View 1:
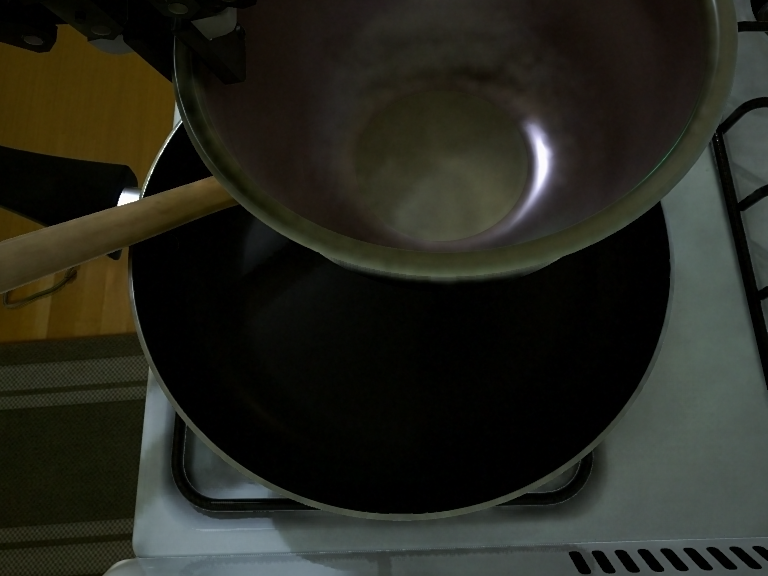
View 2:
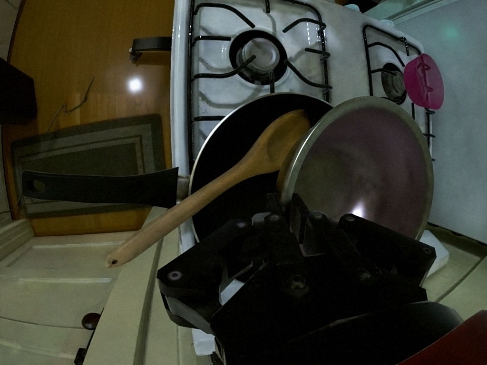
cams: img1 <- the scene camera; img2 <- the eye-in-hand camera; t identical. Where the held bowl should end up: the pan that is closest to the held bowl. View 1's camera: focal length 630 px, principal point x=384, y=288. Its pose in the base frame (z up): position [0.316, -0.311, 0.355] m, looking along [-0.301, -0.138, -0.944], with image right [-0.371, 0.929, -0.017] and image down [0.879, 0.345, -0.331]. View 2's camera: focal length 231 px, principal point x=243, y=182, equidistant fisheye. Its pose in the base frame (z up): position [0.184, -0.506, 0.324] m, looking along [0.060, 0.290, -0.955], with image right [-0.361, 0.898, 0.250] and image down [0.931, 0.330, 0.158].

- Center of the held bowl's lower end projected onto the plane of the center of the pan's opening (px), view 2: x=309, y=183
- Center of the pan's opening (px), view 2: x=297, y=198
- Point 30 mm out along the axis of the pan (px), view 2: x=308, y=204
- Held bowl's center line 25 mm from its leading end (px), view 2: x=336, y=191
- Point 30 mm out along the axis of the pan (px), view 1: x=401, y=205
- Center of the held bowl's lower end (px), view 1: x=440, y=163
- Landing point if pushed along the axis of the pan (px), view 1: x=435, y=198
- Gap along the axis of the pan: 33.6 mm
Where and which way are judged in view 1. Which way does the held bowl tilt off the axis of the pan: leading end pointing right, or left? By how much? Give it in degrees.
3 deg right
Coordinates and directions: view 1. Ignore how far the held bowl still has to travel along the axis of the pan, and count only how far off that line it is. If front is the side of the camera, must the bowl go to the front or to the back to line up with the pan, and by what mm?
To the front, 20.4 mm.
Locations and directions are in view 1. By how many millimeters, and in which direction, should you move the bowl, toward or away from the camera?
20.4 mm toward the camera
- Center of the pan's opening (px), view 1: x=400, y=233
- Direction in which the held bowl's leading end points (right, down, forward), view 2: [-0.20, -0.15, 0.97]
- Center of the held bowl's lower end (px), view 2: x=324, y=187
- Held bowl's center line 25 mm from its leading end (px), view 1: x=441, y=131
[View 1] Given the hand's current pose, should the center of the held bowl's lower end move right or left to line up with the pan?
Left
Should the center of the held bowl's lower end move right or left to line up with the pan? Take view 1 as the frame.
Left
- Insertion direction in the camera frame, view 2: [-0.25, -0.16, 0.96]
